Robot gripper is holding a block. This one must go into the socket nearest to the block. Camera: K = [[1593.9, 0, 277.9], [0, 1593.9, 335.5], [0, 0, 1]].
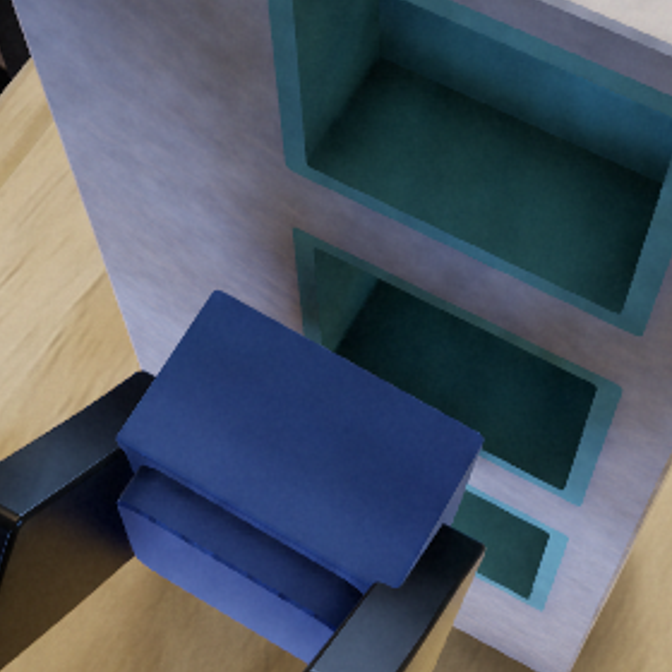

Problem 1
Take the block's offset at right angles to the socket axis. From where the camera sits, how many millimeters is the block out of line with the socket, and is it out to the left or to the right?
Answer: 8 mm, to the left
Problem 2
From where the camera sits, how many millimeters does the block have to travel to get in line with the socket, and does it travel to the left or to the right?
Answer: 8 mm, to the right
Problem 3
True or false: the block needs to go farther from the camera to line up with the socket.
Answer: True
